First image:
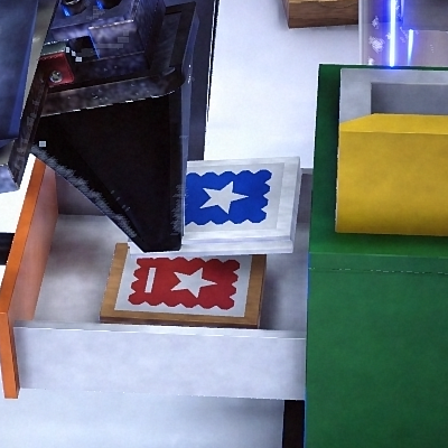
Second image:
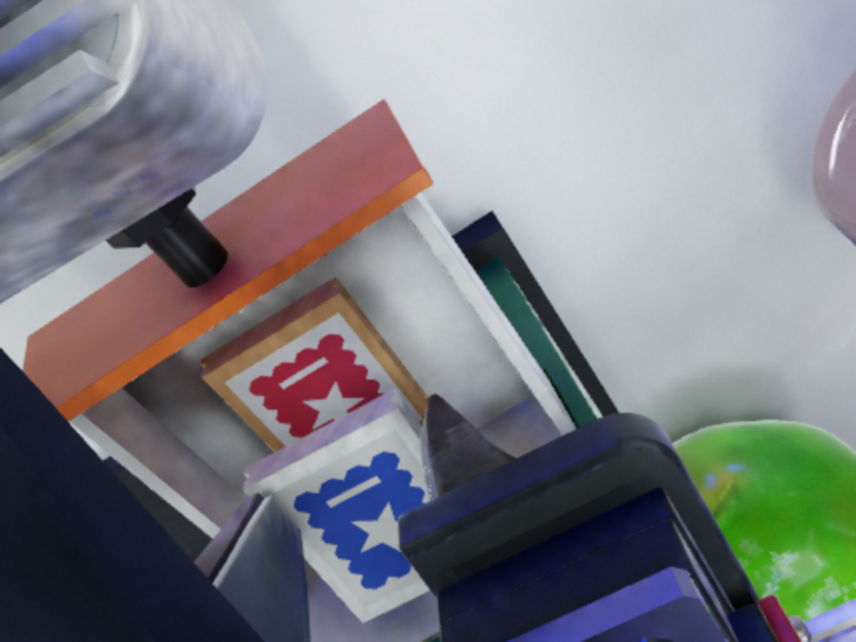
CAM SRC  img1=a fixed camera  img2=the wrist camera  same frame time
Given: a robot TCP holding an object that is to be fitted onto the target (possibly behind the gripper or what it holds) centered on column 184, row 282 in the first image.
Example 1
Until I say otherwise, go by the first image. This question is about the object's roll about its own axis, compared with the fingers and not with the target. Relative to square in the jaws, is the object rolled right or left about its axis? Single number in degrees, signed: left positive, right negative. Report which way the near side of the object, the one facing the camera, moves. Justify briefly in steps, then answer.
Across its leading end, its midline runs from [139, 218] to [297, 212]
Square in the fingers, that would run from [139, 219] to [297, 211]
So it's rolled about 1° left
Answer: 1

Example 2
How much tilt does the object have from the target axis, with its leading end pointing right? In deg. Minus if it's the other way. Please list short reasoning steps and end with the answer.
Leading end at [218, 215]
10 mm back along its center line: [212, 185]
If it were straight, that would be at [217, 184]
The difference has a component of 5.2 px left
At about 3.93 px/mm, that's 5.2 / 3.93 = 1.3 mm
Its rear end leans asin(1.3 / 10) = 7° that way, so its leading end points right
Answer: 7

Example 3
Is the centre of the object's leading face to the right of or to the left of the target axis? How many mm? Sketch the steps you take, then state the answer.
Leading end at [218, 215], target at [184, 282]
Gap along the axis ≈ 22.1 mm
Pushed straight on, it lands at [219, 281]
Its miss has a component of 34.8 px right
Scale that way ≈ 3.76 px/mm
Offset = 34.8 / 3.76 = 9.3 mm
Answer: Right, 9.3 mm

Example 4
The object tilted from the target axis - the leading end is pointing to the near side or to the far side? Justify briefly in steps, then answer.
If it were straight, the object would be seen about 53° from end-on
It's seen about 50° from end-on
Its rear end leans 53 - 50 = 3° to the near side, so its leading end points to the far side
Answer: Far side
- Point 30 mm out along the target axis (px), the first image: [181, 191]
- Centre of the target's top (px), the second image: [327, 402]
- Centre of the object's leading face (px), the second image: [376, 502]
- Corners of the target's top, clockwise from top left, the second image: [199, 377], [340, 292], [440, 424], [315, 497]
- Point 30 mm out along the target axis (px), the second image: [354, 508]
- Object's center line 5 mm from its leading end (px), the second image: [378, 520]
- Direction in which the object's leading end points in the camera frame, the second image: [-0.13, -0.50, 0.85]
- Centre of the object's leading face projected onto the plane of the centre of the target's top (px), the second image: [355, 426]
